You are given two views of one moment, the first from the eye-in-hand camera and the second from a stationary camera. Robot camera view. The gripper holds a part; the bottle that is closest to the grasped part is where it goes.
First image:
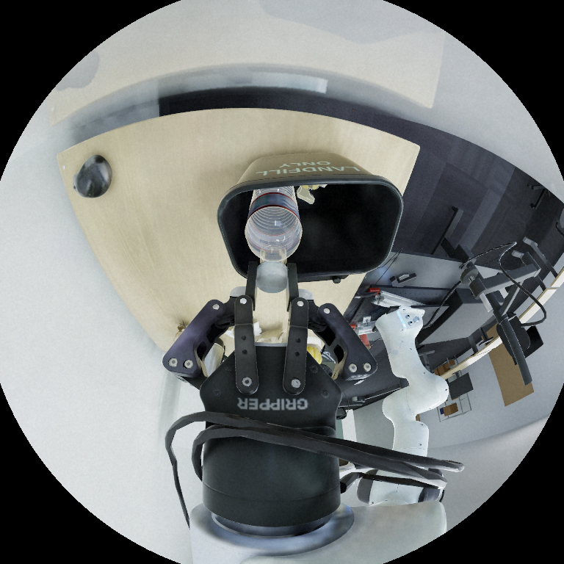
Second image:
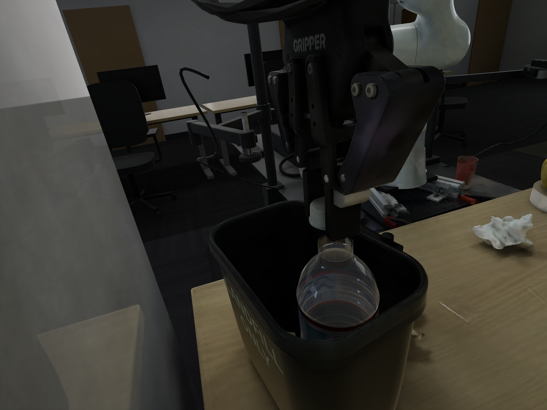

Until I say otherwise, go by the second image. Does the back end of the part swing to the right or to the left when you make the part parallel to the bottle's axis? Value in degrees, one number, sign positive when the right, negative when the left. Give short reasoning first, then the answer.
Leading end at (330, 219)
10 mm back along its center line: (330, 206)
If it were straight, that would be at (329, 206)
The difference has a component of 0.3 px to the right
At about 1.52 px/mm, that's 0.3 / 1.52 = 0.2 mm
Its back end leans asin(0.2 / 10) = 1° that way, so its leading end points to the left
So: -1

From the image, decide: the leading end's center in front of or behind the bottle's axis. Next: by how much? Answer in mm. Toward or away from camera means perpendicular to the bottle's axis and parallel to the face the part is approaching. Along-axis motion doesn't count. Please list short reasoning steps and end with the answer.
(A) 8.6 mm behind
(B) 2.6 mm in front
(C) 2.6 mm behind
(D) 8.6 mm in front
The second image: leading end at (330, 219), bottle at (335, 241)
The first image: leading end at (272, 273), bottle at (273, 261)
Let g be the gap along the axis, d the offset away from the second image's camera, and s the offset to the right in the second image
s ≈ -2.9 mm
In the second image it looks 14.6 mm out along the axis: 0.83 g + 0.55 d = 14.6
In the first image it looks -0.8 mm across the axis (right is positive): 0.86 d - 0.51 s = -0.8
Solving: g = 19.3 mm, d = -2.6 mm
So: B

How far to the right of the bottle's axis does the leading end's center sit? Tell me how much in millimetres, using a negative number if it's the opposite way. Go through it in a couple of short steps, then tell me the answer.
Leading end at (330, 219), bottle at (335, 241)
Gap along the axis ≈ 19.3 mm
Pushed straight on, it lands at (331, 243)
Its miss has a component of 4.2 px to the left
Scale that way ≈ 1.42 px/mm
Offset = 4.2 / 1.42 = 3.0 mm
So: -3.0
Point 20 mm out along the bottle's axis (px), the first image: (273, 276)
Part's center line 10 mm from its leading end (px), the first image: (272, 281)
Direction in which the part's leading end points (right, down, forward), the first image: [-0.02, -0.75, 0.66]
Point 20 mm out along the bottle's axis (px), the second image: (334, 217)
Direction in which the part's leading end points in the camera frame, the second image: [0.10, 0.89, 0.44]
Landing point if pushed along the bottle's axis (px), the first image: (272, 258)
